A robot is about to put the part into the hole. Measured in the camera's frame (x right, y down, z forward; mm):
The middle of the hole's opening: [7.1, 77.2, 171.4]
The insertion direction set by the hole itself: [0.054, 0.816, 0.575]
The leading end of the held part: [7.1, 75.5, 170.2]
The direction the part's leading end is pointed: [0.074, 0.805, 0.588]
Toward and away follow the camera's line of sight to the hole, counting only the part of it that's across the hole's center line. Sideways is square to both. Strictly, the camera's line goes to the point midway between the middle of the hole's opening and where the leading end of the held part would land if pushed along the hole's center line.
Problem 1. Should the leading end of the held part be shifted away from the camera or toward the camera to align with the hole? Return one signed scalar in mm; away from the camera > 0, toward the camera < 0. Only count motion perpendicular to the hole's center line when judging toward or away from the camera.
0

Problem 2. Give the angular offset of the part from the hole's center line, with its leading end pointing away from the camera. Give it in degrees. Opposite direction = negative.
1

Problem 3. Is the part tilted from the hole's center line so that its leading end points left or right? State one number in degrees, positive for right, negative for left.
1
